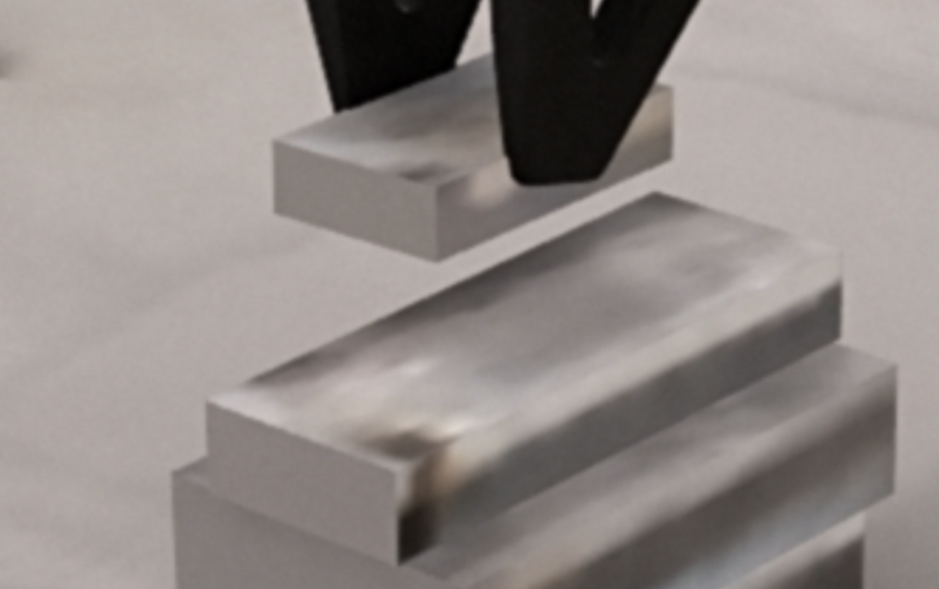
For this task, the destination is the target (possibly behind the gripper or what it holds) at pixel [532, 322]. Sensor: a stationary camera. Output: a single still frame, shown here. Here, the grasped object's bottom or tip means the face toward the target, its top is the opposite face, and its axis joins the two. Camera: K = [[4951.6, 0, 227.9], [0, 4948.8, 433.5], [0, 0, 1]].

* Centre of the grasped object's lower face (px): (475, 186)
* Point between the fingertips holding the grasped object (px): (466, 159)
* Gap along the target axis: 12.5 mm
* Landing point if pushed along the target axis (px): (477, 284)
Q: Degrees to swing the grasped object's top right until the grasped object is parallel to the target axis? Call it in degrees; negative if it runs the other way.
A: -1
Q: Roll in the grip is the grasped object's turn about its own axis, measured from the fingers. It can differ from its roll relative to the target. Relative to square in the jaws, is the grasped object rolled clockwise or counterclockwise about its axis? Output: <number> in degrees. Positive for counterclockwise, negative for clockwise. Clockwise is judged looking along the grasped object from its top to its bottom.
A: 1
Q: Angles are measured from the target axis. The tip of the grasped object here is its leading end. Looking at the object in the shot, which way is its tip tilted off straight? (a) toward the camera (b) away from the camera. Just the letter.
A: a
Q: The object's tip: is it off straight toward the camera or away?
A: Toward, by 2°.
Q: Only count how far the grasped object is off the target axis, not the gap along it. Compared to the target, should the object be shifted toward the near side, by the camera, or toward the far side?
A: Toward the near side, 11.4 mm.
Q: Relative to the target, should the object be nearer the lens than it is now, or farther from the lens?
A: Nearer
